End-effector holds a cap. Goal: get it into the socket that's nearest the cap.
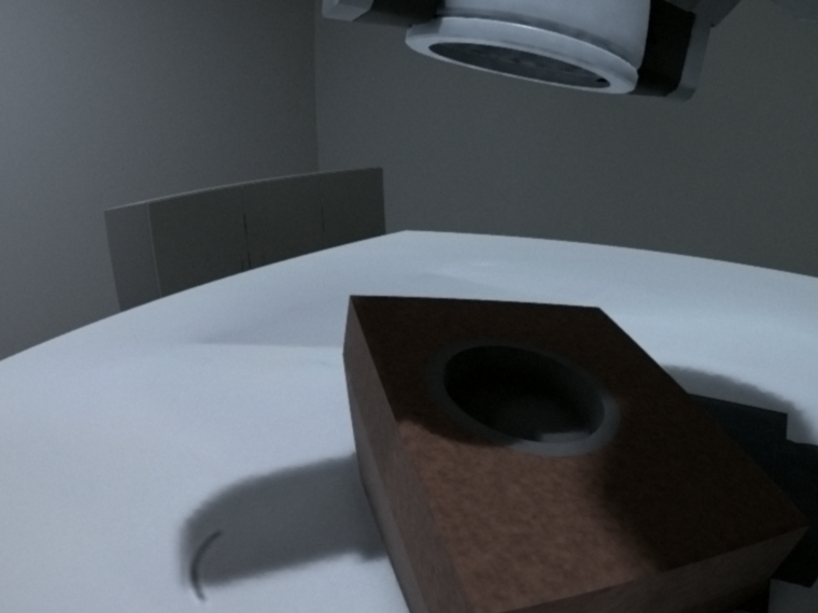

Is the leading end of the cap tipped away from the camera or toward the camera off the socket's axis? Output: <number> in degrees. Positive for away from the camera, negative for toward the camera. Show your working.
Leading end at [519, 65]
10 mm back along its center line: [532, 13]
If it were straight, that would be at [534, 13]
The difference has a component of 1.0 px away from the camera
At about 0.83 px/mm, that's 1.0 / 0.83 = 1.2 mm
Its rear end leans asin(1.2 / 10) = 7° that way, so its leading end points toward the camera
Answer: -7
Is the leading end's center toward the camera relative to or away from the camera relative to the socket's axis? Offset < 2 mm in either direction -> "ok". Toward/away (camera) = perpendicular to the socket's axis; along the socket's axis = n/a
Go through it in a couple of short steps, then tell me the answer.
Leading end at [519, 65], socket at [525, 389]
Gap along the axis ≈ 79.7 mm
Pushed straight in, it lands at [430, 428]
Its miss has a component of 62.7 px toward the camera
Scale that way ≈ 2.22 px/mm
Offset = 62.7 / 2.22 = 28.2 mm
Answer: toward
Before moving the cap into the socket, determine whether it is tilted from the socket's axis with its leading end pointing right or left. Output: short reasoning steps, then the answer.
Leading end at [519, 65]
10 mm back along its center line: [532, 13]
If it were straight, that would be at [534, 13]
The difference has a component of 3.0 px left
At about 5.82 px/mm, that's 3.0 / 5.82 = 0.5 mm
Its rear end leans asin(0.5 / 10) = 3° that way, so its leading end points right
Answer: right
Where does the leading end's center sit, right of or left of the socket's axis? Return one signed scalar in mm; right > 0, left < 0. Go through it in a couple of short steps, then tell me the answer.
Leading end at [519, 65], socket at [525, 389]
Gap along the axis ≈ 79.7 mm
Pushed straight in, it lands at [430, 428]
Its miss has a component of 80.4 px left
Scale that way ≈ 4.0 px/mm
Offset = 80.4 / 4.0 = 20.1 mm
Answer: -20.1
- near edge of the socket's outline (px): [517, 437]
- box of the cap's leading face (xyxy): [404, 36, 634, 94]
